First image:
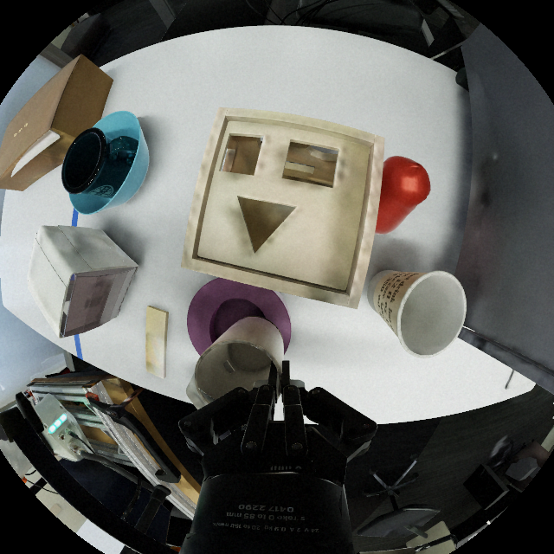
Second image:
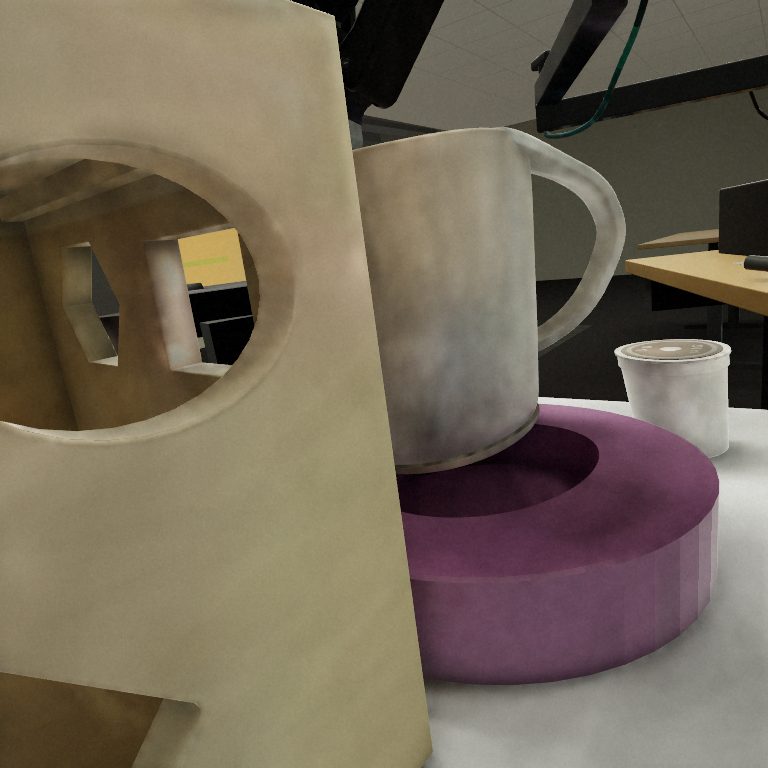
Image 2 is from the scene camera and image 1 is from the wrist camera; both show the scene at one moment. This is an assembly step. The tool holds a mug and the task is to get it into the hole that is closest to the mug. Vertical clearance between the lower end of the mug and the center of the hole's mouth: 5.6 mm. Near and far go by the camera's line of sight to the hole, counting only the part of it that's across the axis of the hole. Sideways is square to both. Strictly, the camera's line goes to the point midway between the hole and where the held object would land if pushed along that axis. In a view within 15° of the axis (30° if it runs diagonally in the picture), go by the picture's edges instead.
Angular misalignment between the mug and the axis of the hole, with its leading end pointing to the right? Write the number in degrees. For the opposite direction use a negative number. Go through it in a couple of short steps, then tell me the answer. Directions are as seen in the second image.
Leading end at [441, 425]
50 mm back along its center line: [423, 302]
If it were straight, that would be at [428, 300]
The difference has a component of 5.2 px to the left
At about 2.67 px/mm, that's 5.2 / 2.67 = 1.9 mm
Its tail end leans asin(1.9 / 50) = 2° that way, so its leading end points to the right
So: 2
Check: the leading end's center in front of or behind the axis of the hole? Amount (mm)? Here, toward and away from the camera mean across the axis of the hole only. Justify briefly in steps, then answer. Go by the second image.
The second image: leading end at [441, 425], hole at [480, 461]
The first image: leading end at [252, 346], hole at [236, 329]
Let g be the gap along the axis, d the offset away from the second image's camera, and s the offset to the right in the second image
s ≈ -13.3 mm
In the second image it looks 15.1 mm out along the axis: 0.93 g + 0.37 d + 0.01 s = 15.1
In the first image it looks 29.9 mm across the axis (right is positive): 0.84 d - 0.54 s = 29.9
Solving: g = 5.6 mm, d = 27.0 mm
So: 27.0 mm behind
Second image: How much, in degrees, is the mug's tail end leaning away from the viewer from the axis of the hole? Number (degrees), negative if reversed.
-5
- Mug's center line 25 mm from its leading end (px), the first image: [249, 352]
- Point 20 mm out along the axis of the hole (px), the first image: [232, 335]
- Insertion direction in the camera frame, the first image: [0.06, -0.11, 0.99]
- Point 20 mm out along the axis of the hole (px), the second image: [475, 406]
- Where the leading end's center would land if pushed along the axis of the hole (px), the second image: [442, 438]
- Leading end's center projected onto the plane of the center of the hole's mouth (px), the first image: [253, 344]
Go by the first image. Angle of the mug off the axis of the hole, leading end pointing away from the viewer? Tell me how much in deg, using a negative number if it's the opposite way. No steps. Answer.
5
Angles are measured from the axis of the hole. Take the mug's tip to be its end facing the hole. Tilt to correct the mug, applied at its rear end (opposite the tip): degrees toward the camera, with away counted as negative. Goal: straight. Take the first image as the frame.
-5°
